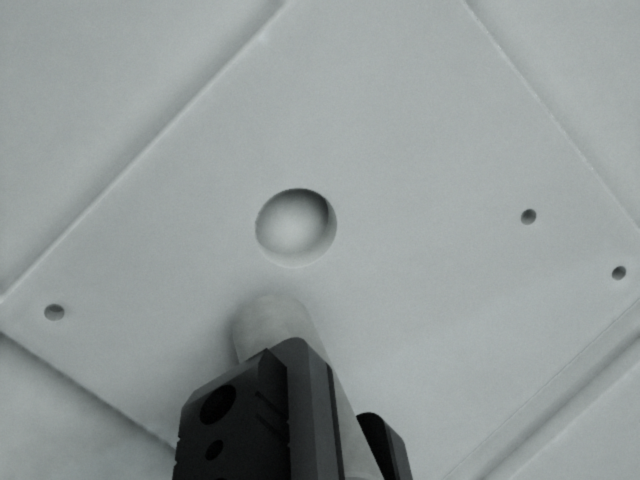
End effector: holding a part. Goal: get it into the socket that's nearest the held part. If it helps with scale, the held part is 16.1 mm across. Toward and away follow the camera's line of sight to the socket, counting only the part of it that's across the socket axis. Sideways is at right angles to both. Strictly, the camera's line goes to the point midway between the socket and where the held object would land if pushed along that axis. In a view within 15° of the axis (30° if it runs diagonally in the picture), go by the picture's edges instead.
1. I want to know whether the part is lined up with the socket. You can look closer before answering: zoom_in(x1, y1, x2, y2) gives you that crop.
zoom_in(50, 110, 420, 480)
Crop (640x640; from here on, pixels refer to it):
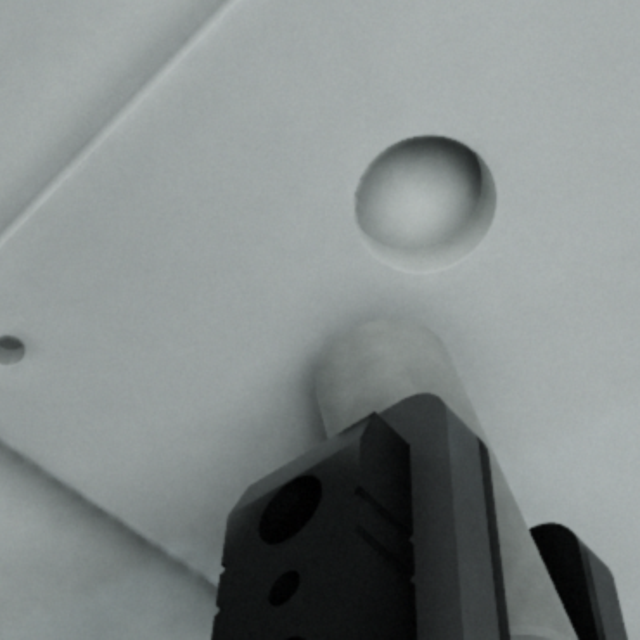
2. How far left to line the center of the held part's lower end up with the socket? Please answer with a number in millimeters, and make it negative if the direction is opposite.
-12.7
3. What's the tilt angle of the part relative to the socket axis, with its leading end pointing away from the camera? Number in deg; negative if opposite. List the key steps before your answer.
If it were straight, the part would be seen about 29° from end-on
It's seen about 35° from end-on
Its tail end leans 35 - 29 = 6° farther from the camera, so its leading end points closer to the camera
Answer: -6
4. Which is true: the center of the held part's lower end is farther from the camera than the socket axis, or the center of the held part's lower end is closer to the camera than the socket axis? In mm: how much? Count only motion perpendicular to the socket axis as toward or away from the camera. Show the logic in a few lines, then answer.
Leading end at (383, 376), socket at (426, 205)
Gap along the axis ≈ 8.9 mm
Pushed straight in, it lands at (372, 343)
Its miss has a component of 103.9 px farther from the camera
Scale that way ≈ 7.45 px/mm
Offset = 103.9 / 7.45 = 13.9 mm
Answer: farther, 13.9 mm
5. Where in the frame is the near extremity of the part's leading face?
(358, 323)
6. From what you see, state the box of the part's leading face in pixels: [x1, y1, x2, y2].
[315, 317, 450, 433]
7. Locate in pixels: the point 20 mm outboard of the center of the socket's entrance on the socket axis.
(462, 269)
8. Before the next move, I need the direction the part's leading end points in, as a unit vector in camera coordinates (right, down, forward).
[-0.25, -0.43, 0.87]
